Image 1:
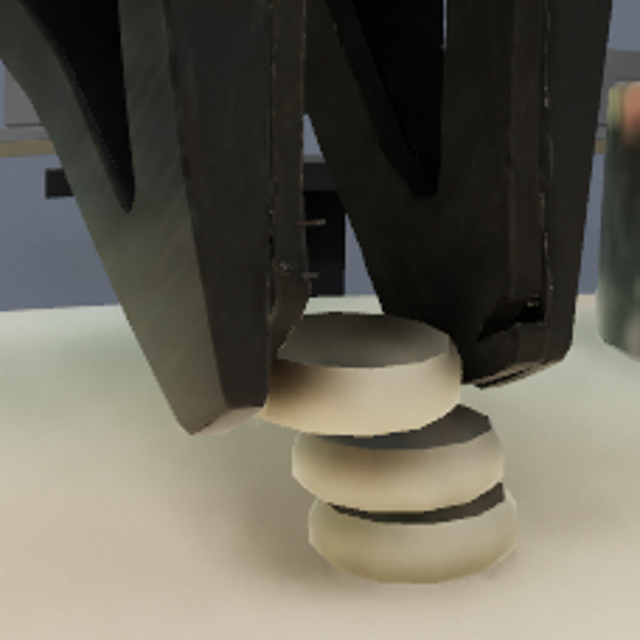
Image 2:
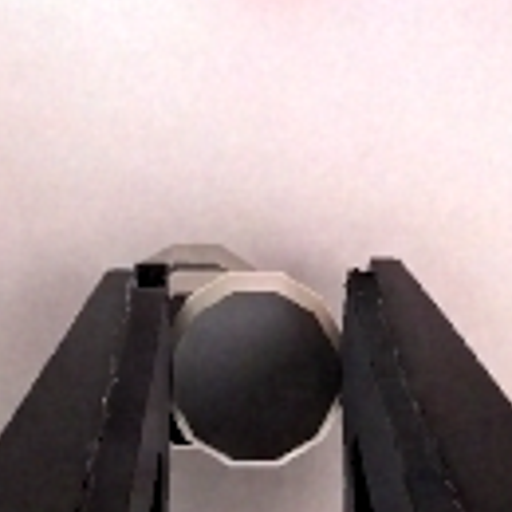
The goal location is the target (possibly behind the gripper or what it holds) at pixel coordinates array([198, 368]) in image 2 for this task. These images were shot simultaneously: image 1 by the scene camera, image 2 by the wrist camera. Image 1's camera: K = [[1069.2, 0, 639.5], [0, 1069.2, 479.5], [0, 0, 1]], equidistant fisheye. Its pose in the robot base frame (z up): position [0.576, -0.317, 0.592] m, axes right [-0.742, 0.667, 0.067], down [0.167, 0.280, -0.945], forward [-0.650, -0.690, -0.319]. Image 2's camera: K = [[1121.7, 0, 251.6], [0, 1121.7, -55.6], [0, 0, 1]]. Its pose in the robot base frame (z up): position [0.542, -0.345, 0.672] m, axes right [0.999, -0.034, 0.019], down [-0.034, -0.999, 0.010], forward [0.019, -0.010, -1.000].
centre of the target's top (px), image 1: (398,422)
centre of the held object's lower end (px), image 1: (348,398)
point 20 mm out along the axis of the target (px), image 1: (404,154)
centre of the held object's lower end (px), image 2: (254,360)
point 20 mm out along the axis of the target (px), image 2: (190,474)
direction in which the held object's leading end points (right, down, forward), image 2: [-0.02, 0.08, 1.00]
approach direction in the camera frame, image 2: [-0.02, -0.01, 1.00]
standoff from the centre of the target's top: 2.9 mm
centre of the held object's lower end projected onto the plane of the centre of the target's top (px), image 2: (253,348)
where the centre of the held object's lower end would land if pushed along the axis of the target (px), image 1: (348,437)

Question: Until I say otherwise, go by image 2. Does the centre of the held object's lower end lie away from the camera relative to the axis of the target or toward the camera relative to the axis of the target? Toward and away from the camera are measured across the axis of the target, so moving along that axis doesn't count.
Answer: toward

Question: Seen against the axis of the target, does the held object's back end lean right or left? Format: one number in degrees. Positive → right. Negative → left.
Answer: 0

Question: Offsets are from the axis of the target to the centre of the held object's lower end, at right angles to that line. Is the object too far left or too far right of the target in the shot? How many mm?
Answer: Right, 5.0 mm

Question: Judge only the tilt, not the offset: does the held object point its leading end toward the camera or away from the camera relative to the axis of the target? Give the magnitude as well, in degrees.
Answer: 5° away

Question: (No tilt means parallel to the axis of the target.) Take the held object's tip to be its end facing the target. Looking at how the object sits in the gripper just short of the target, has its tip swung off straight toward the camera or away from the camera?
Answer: Its tip has swung 5° away from the camera.

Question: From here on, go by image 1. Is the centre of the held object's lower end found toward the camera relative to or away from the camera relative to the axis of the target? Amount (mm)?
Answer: 3.9 mm toward

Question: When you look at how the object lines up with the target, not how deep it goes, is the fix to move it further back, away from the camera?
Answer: Yes

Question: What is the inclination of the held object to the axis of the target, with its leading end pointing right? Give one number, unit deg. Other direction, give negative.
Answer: -2

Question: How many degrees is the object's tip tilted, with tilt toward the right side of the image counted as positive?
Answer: -2°

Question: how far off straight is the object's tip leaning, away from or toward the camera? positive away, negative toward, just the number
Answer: +4°

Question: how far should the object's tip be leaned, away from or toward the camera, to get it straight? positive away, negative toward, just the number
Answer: -4°
